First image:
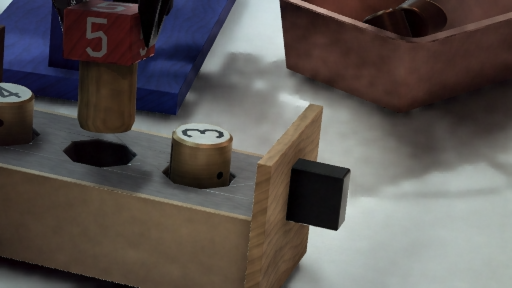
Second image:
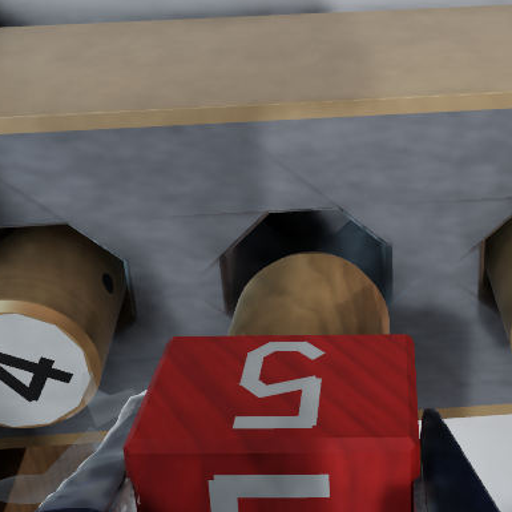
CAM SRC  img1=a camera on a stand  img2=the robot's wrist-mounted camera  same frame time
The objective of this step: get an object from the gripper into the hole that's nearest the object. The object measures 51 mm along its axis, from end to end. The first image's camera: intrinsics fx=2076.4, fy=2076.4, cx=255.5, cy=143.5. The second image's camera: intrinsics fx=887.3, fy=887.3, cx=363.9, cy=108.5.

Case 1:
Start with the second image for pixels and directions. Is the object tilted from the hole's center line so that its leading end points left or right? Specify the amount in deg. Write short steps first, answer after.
Leading end at [313, 311]
30 mm back along its center line: [296, 434]
If it were straight, that would be at [317, 460]
The difference has a component of 20.9 px left
At about 7.84 px/mm, that's 20.9 / 7.84 = 2.7 mm
Its back end leans asin(2.7 / 30) = 5° that way, so its leading end points right
=> Right, 5 degrees
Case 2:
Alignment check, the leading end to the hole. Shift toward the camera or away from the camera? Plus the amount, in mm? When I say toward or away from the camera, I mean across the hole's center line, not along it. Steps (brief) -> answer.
The second image: leading end at [313, 311], hole at [307, 281]
The first image: leading end at [105, 128], hole at [99, 153]
Let g be the gap along the axis, d the offset away from the second image's camera, and s the offset to the right in the second image
s ≈ 0.9 mm
In the second image it looks 4.6 mm out along the axis: 0.6 g + 0.8 d = 4.6
In the first image it looks 10.4 mm out along the axis: 0.92 g - 0.36 d - 0.14 s = 10.4
Solving: g = 10.6 mm, d = -2.2 mm
=> Away, 2.2 mm
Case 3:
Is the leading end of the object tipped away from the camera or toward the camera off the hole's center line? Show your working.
If it were straight, the object would be seen about 39° from end-on
It's seen about 31° from end-on
Its back end leans 39 - 31 = 8° toward the camera, so its leading end points away from the camera
=> Away
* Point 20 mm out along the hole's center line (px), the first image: [103, 108]
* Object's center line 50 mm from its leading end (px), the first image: [110, 9]
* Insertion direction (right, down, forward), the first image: [-0.10, 0.92, 0.37]
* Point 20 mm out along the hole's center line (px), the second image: [309, 362]
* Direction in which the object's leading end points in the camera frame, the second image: [0.02, -0.30, 0.95]
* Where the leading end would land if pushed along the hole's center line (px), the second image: [312, 271]
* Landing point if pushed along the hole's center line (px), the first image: [104, 151]
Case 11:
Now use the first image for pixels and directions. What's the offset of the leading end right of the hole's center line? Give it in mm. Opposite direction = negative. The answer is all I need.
1.7
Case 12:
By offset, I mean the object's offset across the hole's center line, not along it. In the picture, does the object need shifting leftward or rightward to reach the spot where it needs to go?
It needs shifting leftward.
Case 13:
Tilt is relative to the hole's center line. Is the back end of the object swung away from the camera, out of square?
Yes
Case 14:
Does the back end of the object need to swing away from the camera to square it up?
No
